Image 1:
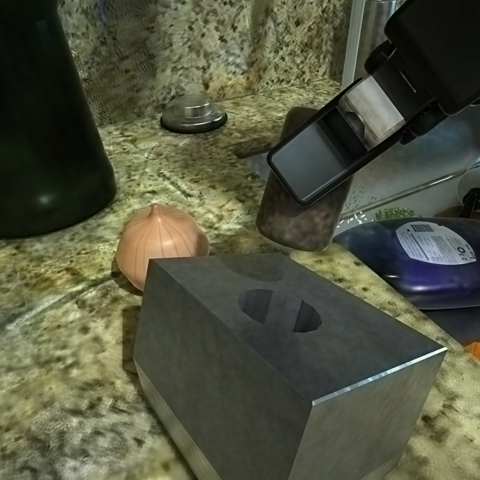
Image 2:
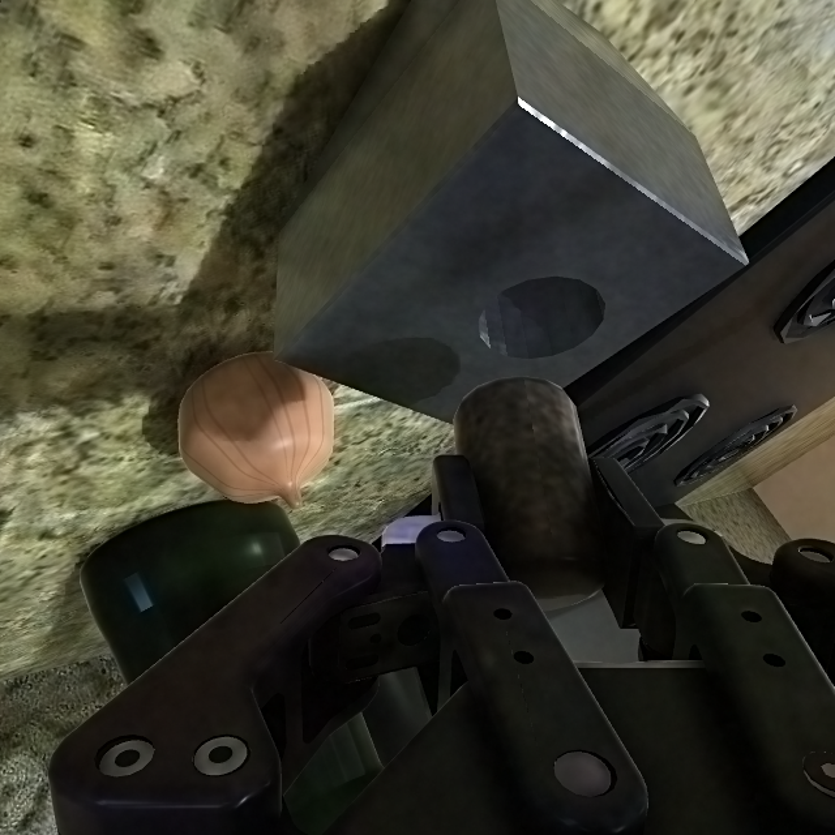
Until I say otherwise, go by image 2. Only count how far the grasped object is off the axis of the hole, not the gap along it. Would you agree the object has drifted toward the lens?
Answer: No
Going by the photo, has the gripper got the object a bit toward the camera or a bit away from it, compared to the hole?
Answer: A bit away from the camera, 1.2 mm.
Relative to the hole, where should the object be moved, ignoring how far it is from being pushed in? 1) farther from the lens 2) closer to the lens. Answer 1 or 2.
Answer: 2
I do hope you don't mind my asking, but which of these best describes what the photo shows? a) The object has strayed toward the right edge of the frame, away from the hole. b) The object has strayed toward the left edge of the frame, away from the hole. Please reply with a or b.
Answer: b
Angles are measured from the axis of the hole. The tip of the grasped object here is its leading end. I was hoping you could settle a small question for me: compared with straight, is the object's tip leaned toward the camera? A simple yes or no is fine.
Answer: No
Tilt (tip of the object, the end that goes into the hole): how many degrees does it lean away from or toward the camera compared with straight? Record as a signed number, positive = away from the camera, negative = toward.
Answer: 3°
